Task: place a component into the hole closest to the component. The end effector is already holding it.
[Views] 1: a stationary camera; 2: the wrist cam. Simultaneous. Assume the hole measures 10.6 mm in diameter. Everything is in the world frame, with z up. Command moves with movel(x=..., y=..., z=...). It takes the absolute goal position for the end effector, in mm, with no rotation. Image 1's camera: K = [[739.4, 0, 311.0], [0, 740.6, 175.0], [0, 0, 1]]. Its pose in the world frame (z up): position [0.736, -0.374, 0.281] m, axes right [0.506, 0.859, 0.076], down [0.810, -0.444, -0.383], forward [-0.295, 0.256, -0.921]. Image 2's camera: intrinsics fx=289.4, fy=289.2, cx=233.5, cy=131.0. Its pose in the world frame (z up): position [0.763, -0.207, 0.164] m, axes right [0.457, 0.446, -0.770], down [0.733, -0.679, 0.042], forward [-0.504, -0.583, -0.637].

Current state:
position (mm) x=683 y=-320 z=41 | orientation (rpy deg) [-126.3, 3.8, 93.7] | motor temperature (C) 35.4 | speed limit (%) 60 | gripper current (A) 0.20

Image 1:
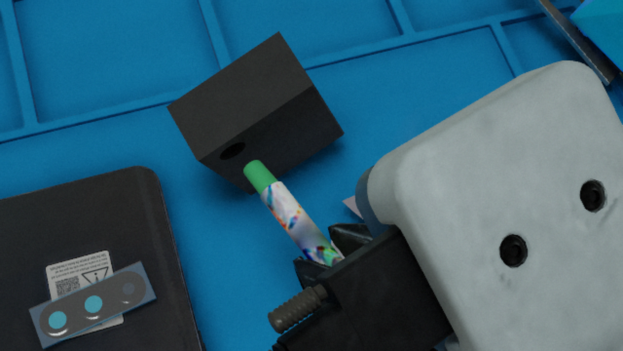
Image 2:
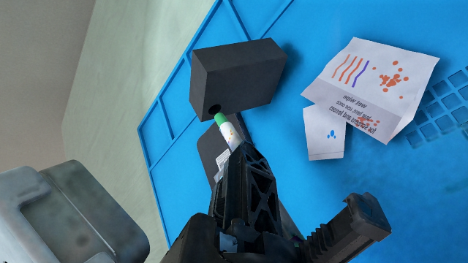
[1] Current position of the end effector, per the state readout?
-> x=683 y=-320 z=41
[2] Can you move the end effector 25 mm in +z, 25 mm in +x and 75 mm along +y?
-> movel(x=708, y=-245, z=66)
